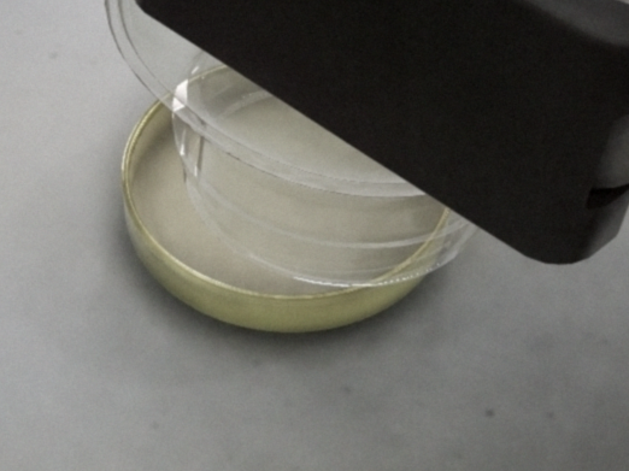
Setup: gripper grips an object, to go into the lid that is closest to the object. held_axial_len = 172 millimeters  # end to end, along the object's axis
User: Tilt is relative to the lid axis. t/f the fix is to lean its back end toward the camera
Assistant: true
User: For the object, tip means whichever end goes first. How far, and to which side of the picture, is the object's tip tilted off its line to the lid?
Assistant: 4° to the left
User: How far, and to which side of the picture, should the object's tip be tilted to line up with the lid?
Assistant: 4° to the right
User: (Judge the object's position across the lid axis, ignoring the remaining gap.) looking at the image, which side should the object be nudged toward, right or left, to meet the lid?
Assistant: left
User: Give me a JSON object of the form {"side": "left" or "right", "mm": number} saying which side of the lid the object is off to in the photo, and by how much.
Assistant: {"side": "right", "mm": 9}
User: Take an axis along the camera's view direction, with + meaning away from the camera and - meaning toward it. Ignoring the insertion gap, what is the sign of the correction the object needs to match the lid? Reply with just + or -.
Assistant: +
